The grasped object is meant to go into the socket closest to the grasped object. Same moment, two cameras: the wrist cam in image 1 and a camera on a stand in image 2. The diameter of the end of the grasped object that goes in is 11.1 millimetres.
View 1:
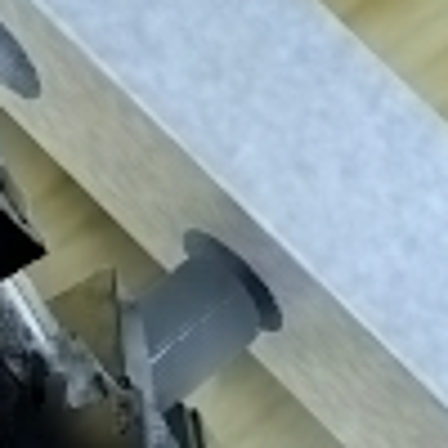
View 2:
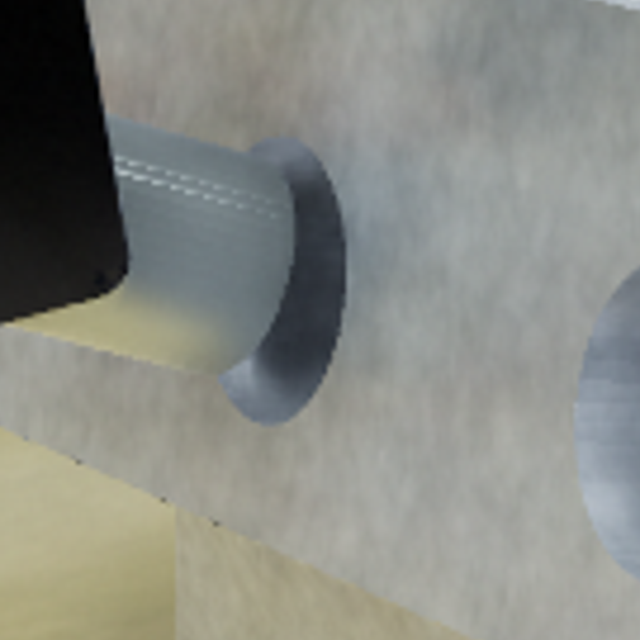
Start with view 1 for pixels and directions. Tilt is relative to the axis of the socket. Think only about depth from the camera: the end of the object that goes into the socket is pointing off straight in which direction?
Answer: Away from the camera

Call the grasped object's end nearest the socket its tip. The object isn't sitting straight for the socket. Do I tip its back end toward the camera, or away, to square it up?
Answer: Away

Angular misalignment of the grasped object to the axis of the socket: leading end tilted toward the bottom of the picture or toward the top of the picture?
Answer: down

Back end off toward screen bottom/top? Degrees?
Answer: Toward screen top, 5°
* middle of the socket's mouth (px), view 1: (231, 281)
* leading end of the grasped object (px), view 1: (223, 297)
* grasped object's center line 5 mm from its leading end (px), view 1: (190, 324)
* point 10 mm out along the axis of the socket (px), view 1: (166, 345)
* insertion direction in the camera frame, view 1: [0.69, -0.66, 0.30]
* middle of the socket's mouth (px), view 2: (273, 280)
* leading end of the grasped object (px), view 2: (243, 269)
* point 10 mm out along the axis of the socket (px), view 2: (92, 271)
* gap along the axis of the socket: 2.1 mm
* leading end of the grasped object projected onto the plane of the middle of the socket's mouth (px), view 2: (281, 271)
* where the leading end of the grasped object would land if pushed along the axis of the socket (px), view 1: (237, 284)
